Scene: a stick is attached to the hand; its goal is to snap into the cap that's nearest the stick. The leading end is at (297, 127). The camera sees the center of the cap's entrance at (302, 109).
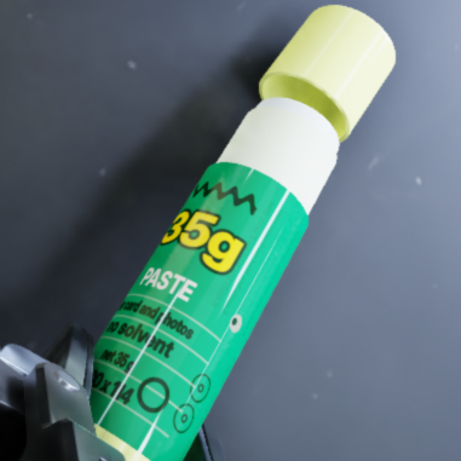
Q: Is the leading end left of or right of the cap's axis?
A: right
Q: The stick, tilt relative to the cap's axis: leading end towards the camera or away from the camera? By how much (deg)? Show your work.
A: Leading end at (297, 127)
50 mm back along its center line: (209, 278)
If it were straight, that would be at (194, 273)
The difference has a component of 3.1 px towards the camera
At about 1.15 px/mm, that's 3.1 / 1.15 = 2.7 mm
Its tail end leans asin(2.7 / 50) = 3° that way, so its leading end points away from the camera
So: 3° away
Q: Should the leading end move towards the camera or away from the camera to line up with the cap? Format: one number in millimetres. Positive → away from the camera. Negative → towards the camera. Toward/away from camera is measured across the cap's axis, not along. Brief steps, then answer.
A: Leading end at (297, 127), cap at (302, 109)
Gap along the axis ≈ 12.8 mm
Pushed straight in, it lands at (320, 94)
Its miss has a component of 22.1 px towards the camera
Scale that way ≈ 1.85 px/mm
Offset = 22.1 / 1.85 = 11.9 mm
So: 11.9
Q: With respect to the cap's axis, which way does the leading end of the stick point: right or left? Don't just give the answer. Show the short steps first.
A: Leading end at (297, 127)
50 mm back along its center line: (209, 278)
If it were straight, that would be at (194, 273)
The difference has a component of 15.1 px right
At about 4.13 px/mm, that's 15.1 / 4.13 = 3.7 mm
Its tail end leans asin(3.7 / 50) = 4° that way, so its leading end points left
So: left
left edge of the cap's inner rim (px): (263, 82)
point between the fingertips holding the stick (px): (117, 410)
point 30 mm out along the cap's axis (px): (248, 185)
